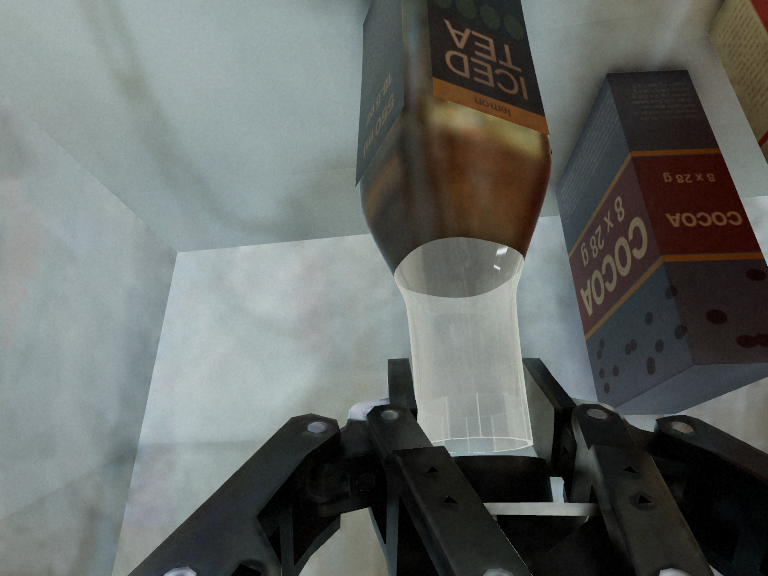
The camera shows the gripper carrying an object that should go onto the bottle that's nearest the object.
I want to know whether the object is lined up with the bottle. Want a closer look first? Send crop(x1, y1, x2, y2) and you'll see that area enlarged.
crop(380, 326, 630, 576)
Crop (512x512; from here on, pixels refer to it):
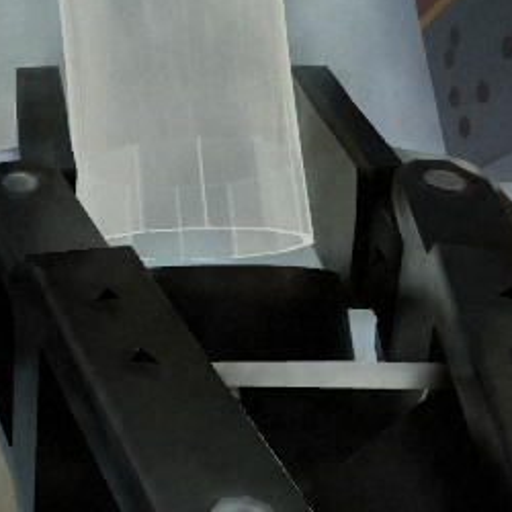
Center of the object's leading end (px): [196, 279]
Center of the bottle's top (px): [193, 246]
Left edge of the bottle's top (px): [75, 250]
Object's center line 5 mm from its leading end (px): [199, 316]
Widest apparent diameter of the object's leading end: 283 px
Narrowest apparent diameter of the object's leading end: 27 px
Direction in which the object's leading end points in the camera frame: [-0.01, -0.91, 0.43]
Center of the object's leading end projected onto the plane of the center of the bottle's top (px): [193, 244]
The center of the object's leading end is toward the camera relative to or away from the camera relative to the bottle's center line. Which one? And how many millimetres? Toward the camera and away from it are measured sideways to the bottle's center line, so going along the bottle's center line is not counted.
Hard to tell from this view: somewhere between 10.0 mm toward and 1.0 mm away. I'd look again from closer, or from another side.
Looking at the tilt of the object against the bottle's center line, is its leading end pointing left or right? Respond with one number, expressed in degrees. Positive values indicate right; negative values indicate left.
0
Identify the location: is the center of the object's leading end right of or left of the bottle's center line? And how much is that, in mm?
0.1 mm right
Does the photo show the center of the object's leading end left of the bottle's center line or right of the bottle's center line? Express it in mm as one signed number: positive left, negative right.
-0.1
